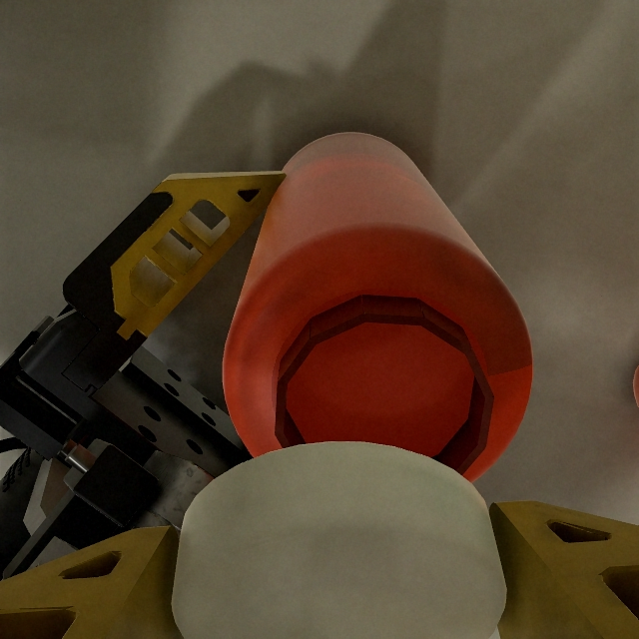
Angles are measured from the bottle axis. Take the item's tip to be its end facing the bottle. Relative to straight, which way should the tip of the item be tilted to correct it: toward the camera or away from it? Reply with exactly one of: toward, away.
away
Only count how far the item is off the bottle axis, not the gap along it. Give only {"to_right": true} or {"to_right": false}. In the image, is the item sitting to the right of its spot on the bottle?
{"to_right": false}
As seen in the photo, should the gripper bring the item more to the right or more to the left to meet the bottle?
It should bring it more to the right.
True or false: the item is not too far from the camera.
False
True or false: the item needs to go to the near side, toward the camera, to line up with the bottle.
True
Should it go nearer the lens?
Yes
